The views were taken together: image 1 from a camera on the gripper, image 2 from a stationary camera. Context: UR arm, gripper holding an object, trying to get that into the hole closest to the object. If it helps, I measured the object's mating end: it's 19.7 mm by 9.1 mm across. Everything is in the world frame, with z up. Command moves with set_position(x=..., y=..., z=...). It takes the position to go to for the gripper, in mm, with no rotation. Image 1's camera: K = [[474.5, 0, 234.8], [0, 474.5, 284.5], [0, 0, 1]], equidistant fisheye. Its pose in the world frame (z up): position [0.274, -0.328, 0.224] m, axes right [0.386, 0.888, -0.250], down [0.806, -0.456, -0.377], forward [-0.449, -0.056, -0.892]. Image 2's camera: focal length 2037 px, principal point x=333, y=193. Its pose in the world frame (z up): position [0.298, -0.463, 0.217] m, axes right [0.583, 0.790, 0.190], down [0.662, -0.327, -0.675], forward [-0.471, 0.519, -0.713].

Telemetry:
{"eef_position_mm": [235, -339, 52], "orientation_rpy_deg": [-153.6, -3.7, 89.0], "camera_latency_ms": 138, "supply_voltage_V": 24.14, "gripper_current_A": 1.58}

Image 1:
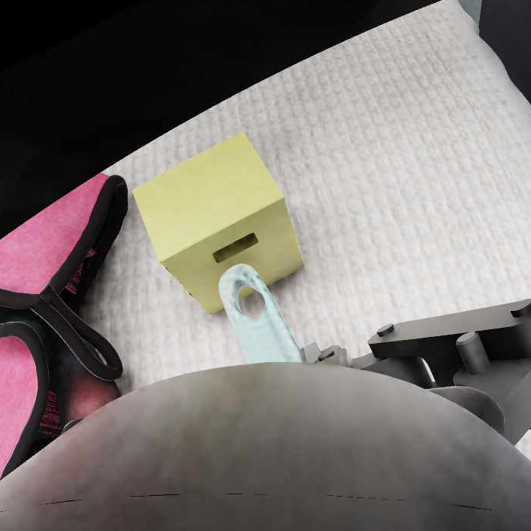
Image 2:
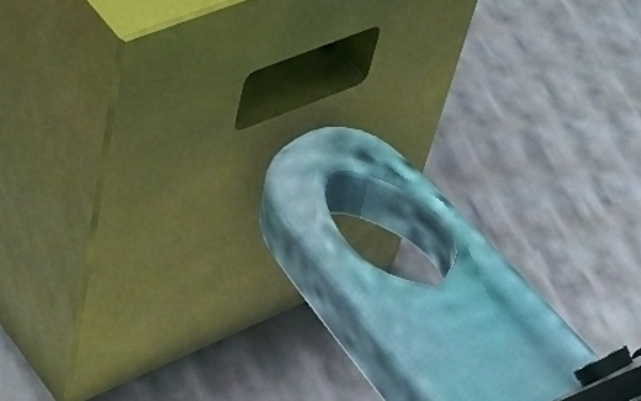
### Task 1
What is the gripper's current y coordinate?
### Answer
-339 mm
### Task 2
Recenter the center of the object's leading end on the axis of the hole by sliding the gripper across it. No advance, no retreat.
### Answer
set_position(x=235, y=-334, z=58)
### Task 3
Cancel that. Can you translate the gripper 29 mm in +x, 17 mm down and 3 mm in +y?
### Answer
set_position(x=264, y=-336, z=35)
